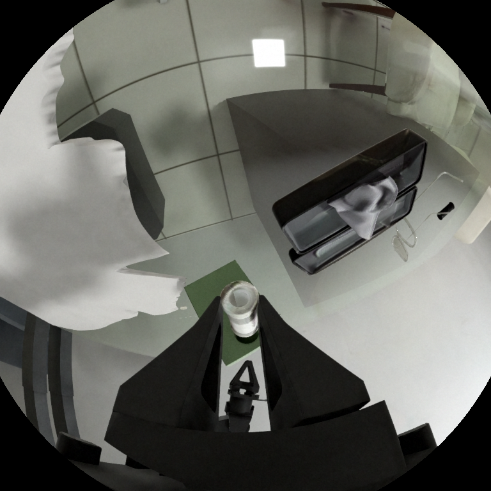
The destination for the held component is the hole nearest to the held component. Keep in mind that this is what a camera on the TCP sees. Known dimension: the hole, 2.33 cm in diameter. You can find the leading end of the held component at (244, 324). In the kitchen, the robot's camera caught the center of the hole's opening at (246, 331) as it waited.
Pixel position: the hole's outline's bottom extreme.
(246, 343)
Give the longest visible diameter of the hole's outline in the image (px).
26 px
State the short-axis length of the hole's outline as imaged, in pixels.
24 px
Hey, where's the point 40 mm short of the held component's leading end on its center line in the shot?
(239, 304)
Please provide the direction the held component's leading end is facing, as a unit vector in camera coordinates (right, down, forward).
[0.07, 0.64, 0.76]
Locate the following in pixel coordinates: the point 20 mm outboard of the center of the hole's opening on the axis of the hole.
(245, 327)
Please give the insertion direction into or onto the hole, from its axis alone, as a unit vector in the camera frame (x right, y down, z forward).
[0.06, 0.60, 0.80]
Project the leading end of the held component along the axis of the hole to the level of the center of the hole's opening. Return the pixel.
(246, 331)
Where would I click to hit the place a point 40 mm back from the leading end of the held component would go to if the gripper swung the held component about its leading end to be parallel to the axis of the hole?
(240, 308)
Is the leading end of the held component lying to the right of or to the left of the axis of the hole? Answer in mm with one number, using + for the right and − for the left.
0
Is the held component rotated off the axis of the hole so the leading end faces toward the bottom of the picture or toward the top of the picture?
down
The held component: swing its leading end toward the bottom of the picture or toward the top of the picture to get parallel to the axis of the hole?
up
